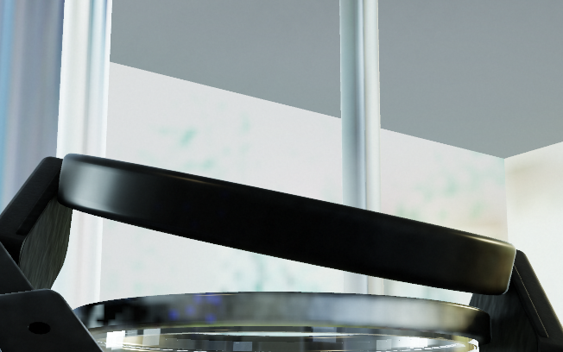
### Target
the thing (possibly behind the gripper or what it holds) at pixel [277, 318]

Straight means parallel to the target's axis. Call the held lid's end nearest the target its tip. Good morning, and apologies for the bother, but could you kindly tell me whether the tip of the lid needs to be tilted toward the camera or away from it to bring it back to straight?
Toward
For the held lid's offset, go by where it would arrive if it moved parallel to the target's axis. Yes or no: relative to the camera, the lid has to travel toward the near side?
No
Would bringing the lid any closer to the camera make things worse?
Yes
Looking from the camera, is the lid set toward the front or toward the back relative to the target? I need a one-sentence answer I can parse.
It is set toward the front.
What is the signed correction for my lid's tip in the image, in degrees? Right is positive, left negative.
12°
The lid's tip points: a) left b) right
a
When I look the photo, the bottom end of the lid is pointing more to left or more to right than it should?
left
